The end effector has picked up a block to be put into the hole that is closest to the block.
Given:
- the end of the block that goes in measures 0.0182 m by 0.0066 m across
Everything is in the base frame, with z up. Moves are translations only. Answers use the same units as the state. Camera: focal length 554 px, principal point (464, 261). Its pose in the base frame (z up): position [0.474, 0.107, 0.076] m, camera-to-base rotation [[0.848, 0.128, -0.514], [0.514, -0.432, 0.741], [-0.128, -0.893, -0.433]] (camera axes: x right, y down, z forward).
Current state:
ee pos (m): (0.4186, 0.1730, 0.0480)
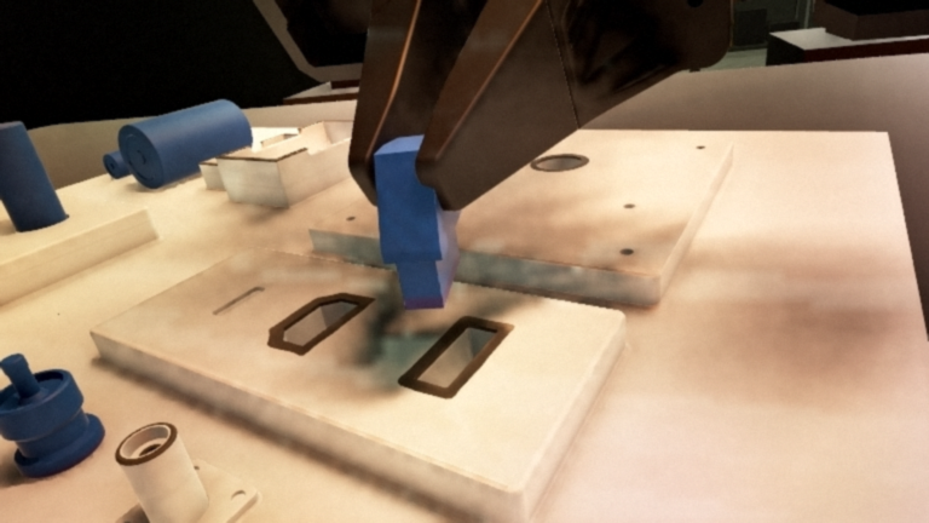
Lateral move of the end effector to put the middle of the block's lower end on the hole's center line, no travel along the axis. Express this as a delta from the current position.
(0.0029, -0.0003, 0.0000)
